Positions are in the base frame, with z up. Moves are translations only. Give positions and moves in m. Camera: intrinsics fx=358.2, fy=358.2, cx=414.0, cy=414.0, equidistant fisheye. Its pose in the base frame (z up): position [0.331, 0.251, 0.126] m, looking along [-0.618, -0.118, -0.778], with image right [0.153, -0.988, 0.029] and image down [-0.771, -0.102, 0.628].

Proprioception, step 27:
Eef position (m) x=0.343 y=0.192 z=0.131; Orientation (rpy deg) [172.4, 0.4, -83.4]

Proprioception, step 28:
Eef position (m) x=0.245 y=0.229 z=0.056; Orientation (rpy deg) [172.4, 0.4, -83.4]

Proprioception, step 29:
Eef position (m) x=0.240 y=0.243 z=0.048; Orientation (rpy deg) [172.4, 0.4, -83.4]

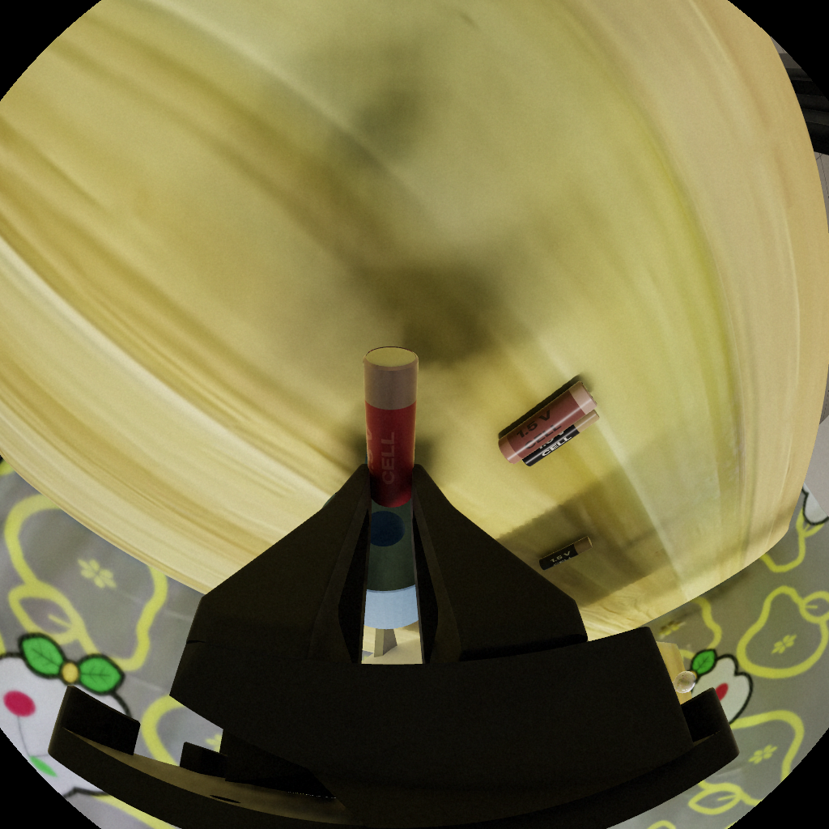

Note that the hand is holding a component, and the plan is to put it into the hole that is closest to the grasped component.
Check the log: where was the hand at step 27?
x=0.343 y=0.192 z=0.131
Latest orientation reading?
[172.4, 0.4, -83.4]
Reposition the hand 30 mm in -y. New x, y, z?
x=0.240 y=0.213 z=0.048
